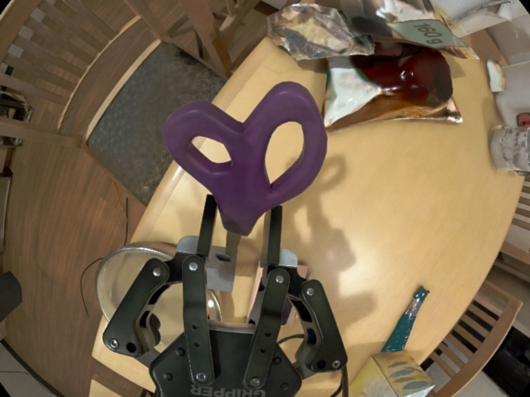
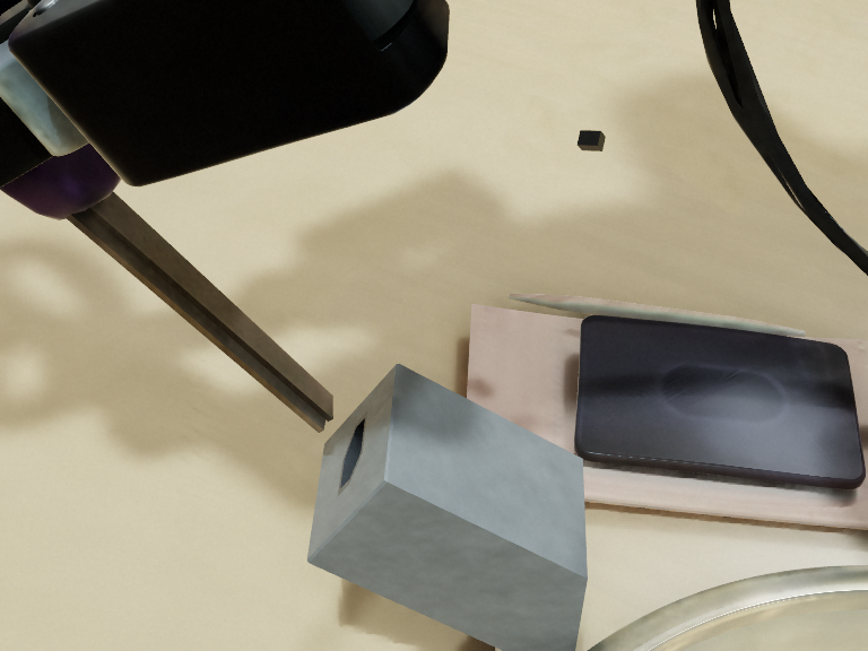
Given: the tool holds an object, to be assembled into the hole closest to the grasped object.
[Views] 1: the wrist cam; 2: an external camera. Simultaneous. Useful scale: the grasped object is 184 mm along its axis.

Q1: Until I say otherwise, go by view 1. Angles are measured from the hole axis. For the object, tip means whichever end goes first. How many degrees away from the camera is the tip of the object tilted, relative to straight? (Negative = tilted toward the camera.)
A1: 17°

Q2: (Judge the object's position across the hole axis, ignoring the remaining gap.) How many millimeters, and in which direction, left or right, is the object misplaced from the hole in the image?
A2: 6.7 mm, right
